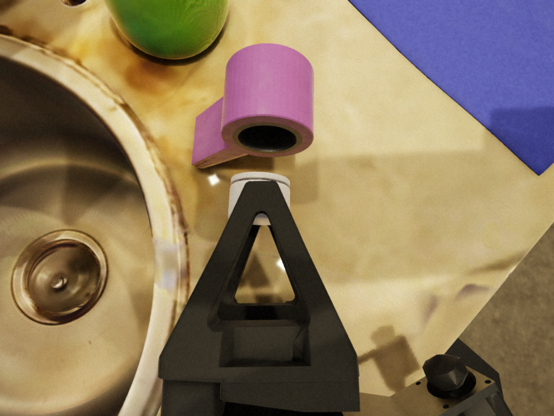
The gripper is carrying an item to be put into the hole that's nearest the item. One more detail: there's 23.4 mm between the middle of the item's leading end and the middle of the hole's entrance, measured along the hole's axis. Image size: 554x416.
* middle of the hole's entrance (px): (267, 140)
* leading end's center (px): (260, 180)
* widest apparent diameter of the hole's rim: 59 px
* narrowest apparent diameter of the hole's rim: 26 px
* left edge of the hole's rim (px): (238, 138)
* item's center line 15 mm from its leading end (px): (259, 209)
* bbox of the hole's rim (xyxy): [238, 125, 296, 151]
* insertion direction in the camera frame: [0.03, -0.98, 0.19]
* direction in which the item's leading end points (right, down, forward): [0.03, -0.98, 0.19]
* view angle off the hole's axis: 65°
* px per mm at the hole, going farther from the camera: 0.8
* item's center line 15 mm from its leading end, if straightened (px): (259, 209)
